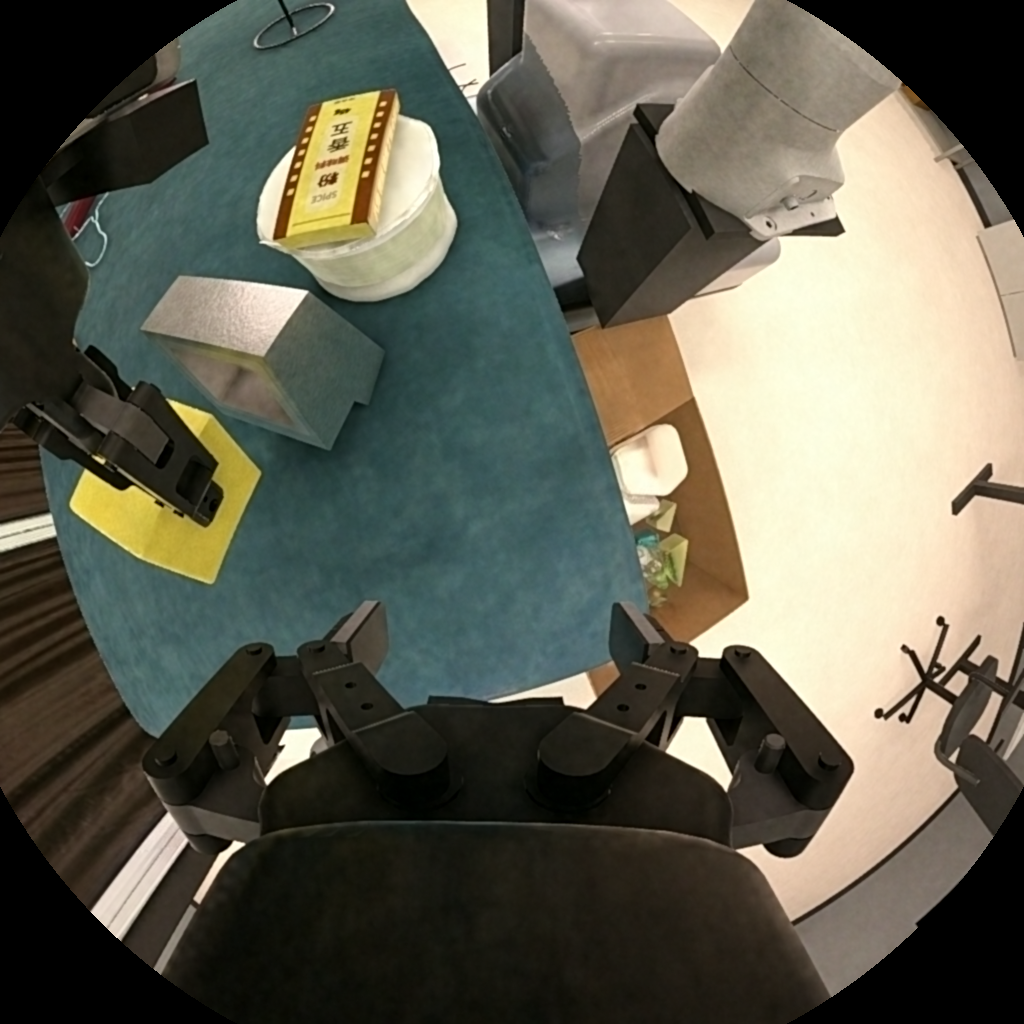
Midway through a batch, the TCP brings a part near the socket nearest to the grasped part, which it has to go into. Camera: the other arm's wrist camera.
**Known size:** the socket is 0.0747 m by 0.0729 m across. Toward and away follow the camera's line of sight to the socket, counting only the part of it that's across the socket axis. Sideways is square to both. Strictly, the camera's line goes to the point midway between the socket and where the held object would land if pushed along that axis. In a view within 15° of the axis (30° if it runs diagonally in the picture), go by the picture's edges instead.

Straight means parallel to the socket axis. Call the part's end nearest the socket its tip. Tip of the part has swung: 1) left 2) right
2
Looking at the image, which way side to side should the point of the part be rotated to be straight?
Left
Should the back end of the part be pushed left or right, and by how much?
Right, 3.9°
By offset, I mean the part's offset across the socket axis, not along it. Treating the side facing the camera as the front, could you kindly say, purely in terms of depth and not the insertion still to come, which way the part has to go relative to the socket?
Toward the back
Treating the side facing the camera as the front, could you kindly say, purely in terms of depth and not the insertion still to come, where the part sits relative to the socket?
In front of it
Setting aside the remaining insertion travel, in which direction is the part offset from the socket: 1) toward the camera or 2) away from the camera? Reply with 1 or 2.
1
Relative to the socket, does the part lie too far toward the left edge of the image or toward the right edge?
It lies too far toward the left edge.
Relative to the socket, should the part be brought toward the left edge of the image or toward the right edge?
It should be brought toward the right edge.
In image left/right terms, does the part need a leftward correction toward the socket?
No
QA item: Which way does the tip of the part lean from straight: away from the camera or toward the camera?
The tip leans 3.6° away from the camera.
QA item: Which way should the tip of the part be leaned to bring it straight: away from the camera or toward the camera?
The tip should be leaned 3.6° toward the camera.
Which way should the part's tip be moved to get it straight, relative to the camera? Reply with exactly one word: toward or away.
toward
